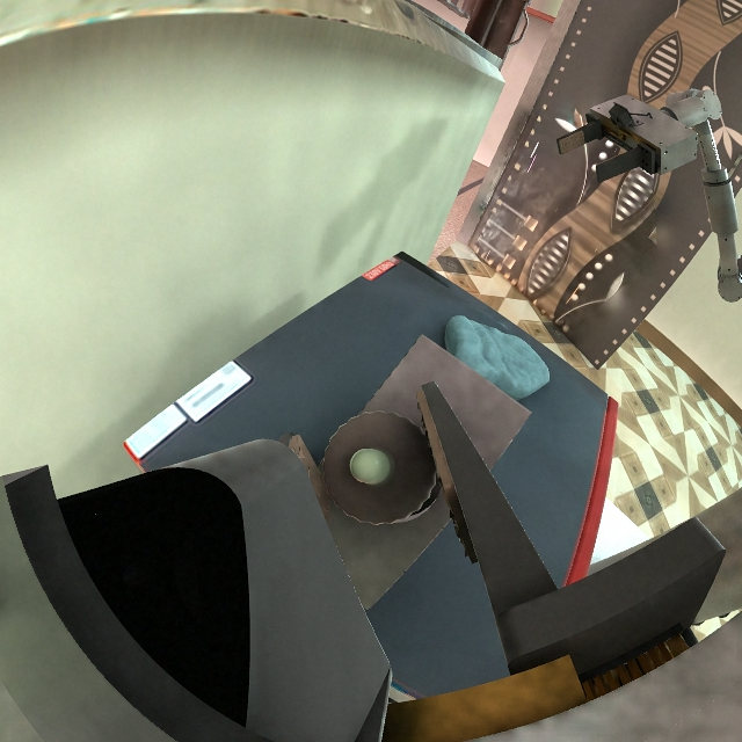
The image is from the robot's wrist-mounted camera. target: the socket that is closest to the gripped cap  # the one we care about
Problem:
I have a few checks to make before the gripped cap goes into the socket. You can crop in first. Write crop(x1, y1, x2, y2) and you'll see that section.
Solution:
crop(290, 390, 500, 600)
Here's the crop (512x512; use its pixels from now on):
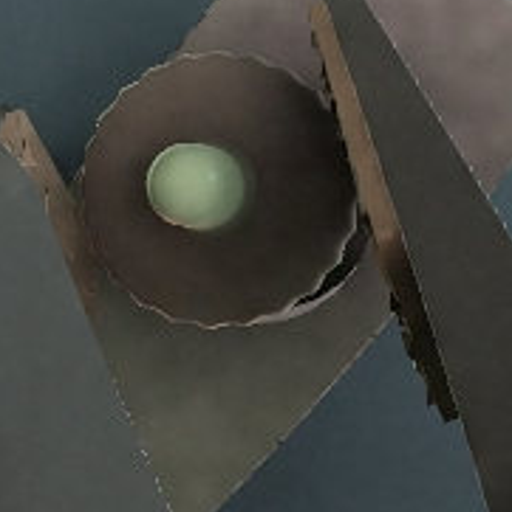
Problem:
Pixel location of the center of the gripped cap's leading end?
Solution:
(225, 190)
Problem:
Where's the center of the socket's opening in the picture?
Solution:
(253, 207)
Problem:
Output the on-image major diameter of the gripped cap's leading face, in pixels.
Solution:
267 px
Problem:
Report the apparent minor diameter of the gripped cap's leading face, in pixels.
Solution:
263 px
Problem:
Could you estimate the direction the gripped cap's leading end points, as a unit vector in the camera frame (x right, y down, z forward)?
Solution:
[0.22, 0.28, 0.93]
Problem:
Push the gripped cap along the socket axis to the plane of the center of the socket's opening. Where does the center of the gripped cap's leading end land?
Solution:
(251, 189)
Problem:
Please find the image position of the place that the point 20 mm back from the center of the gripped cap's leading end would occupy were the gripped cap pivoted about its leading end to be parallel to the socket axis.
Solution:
(191, 192)
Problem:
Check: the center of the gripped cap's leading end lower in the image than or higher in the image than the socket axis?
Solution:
higher
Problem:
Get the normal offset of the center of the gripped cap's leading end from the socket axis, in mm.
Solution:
2.8 mm
